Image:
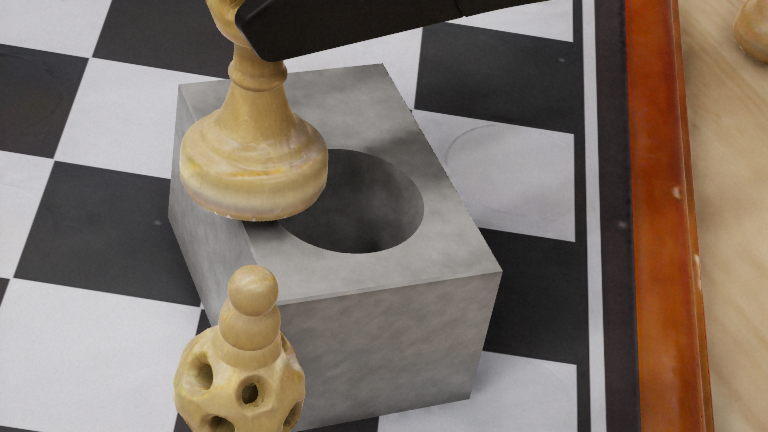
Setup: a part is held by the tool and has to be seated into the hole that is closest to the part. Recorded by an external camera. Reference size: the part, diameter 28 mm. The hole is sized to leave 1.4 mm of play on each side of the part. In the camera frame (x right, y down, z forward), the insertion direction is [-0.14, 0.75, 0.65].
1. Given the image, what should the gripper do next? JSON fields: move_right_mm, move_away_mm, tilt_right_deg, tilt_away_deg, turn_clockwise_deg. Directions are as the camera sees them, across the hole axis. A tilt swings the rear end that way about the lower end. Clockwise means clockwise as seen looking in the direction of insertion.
{"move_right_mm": 18.1, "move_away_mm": 3.6, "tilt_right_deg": 4, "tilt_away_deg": -7, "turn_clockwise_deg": 0}
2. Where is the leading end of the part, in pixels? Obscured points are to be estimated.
[253, 183]
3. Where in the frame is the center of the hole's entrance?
[345, 199]
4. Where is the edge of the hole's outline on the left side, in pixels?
[266, 187]
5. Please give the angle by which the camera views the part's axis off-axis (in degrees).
57
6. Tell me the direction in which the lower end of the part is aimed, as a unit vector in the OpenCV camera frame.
[-0.08, 0.83, 0.56]
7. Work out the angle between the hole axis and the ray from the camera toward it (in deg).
50
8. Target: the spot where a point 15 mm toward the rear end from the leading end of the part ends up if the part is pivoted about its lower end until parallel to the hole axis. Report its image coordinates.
[260, 121]
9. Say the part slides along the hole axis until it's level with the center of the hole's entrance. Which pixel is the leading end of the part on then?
[251, 198]
